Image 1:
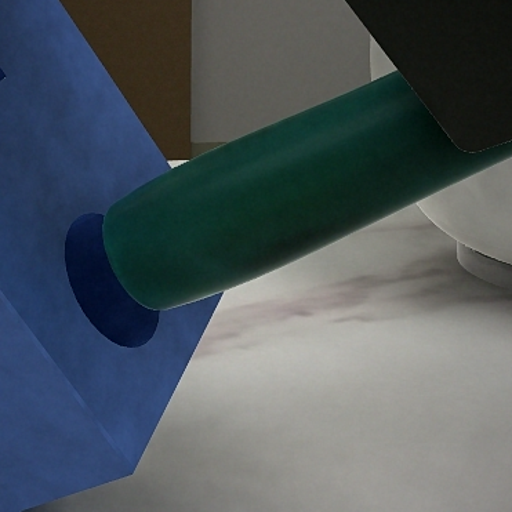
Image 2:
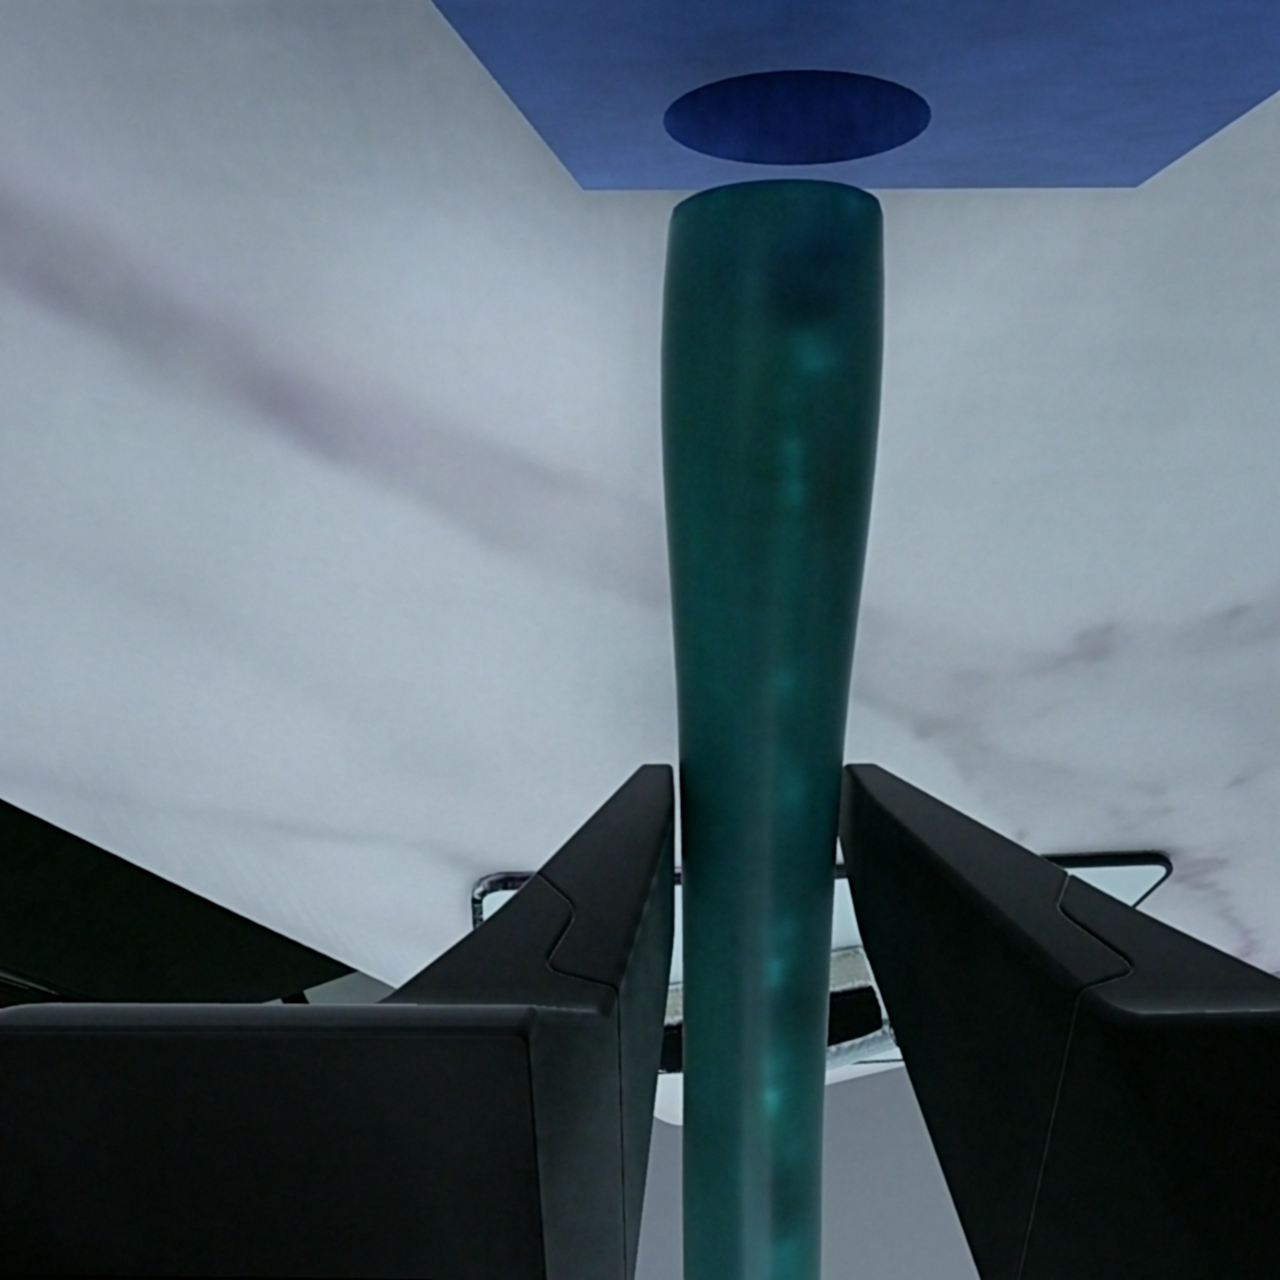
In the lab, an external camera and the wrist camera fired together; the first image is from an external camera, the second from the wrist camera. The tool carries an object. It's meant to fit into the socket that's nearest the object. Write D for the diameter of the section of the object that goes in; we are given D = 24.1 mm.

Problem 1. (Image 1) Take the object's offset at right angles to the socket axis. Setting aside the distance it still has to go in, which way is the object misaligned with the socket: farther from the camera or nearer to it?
Nearer

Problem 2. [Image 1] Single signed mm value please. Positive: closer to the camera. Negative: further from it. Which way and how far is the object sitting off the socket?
2.2

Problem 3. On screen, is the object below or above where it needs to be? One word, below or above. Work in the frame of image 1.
above

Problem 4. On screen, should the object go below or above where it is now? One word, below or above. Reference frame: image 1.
below

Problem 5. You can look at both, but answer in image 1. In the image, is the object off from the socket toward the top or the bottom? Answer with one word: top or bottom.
top

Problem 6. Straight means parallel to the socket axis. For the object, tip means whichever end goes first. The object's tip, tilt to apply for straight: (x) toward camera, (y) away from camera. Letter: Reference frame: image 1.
y

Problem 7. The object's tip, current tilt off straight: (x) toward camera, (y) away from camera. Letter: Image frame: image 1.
x
